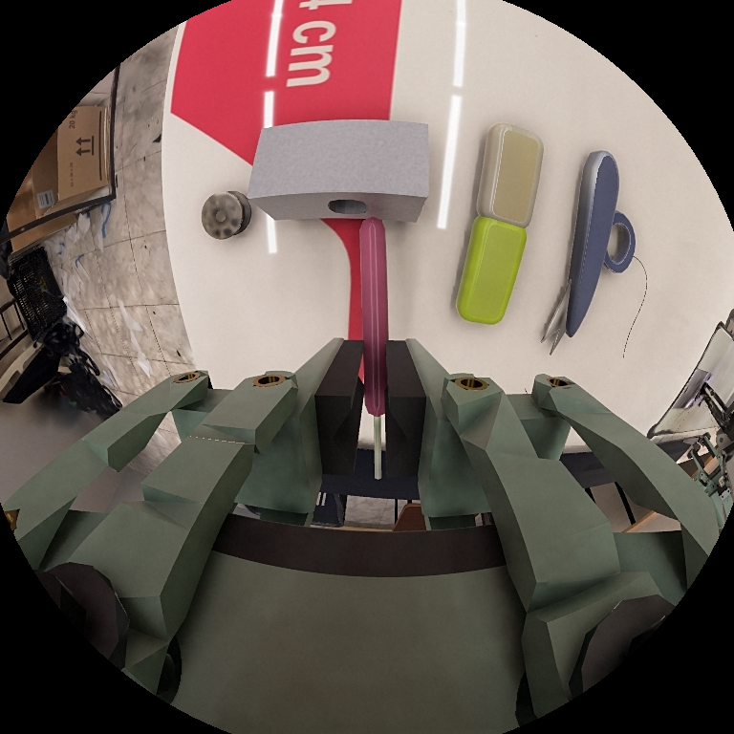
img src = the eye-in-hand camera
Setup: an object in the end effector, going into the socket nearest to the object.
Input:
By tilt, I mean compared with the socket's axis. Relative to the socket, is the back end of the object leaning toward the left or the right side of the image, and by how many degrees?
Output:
Toward the right side, 5 degrees
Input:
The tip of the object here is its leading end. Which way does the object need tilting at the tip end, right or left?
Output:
Right
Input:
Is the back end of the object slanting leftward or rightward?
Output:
It slants rightward.
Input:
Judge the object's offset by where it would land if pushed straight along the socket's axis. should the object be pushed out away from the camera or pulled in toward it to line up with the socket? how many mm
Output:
pulled in toward the camera, 2.7 mm
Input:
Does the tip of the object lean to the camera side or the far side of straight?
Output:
It leans to the far side, by 2°.
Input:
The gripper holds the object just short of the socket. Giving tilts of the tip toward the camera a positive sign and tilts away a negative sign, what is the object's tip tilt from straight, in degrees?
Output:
-2°
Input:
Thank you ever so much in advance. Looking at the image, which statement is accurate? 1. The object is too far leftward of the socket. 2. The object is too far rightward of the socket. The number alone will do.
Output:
2
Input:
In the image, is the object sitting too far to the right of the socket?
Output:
Yes
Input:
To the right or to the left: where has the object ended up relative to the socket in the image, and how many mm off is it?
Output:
To the right, 9.7 mm
